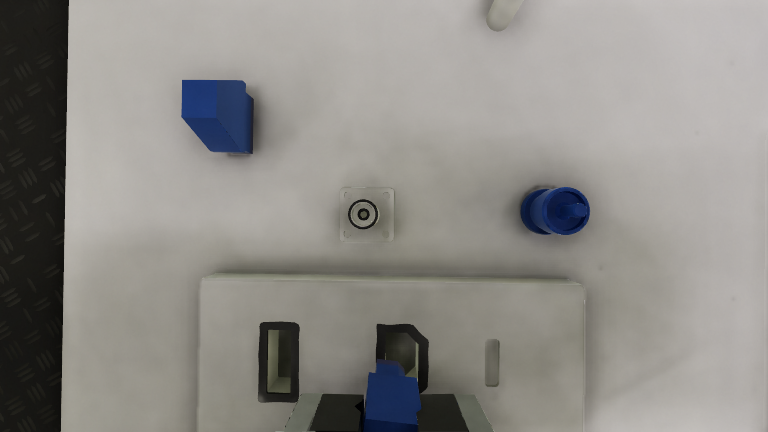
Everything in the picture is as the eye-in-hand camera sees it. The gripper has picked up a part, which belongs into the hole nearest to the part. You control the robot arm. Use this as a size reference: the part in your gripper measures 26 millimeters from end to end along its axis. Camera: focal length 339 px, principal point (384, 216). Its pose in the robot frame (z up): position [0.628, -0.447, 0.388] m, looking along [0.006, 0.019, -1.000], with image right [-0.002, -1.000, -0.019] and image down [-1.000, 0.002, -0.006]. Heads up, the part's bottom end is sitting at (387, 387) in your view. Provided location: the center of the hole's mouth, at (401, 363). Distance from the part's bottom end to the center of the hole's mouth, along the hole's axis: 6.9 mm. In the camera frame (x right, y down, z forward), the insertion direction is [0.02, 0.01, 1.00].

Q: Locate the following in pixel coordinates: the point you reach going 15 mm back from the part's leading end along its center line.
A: (387, 428)

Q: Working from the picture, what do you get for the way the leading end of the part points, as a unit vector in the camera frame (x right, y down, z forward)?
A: [0.00, -0.13, 0.99]

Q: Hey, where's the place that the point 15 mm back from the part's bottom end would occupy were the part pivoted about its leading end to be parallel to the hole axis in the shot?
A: (386, 419)

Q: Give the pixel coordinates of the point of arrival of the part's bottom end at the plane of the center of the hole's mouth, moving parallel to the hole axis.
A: (387, 376)

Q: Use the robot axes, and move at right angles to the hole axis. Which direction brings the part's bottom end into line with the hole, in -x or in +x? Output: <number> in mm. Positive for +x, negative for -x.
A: 4

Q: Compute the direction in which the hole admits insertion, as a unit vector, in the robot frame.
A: [0.00, 0.00, -1.00]

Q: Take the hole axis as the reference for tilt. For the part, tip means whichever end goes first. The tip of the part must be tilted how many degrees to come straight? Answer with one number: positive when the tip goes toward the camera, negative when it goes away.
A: -7.9°

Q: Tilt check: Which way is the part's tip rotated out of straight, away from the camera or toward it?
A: The tip is rotated 7.9° toward the camera.

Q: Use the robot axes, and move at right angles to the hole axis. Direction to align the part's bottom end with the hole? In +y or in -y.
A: -y

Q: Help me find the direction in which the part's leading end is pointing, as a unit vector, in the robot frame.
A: [0.14, 0.01, -0.99]

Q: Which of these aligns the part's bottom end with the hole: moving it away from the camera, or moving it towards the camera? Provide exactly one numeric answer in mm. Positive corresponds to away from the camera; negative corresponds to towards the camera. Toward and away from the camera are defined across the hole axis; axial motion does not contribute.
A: -4

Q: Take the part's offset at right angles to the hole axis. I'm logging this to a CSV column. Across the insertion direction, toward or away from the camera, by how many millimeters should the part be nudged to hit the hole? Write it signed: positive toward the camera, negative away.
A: 4
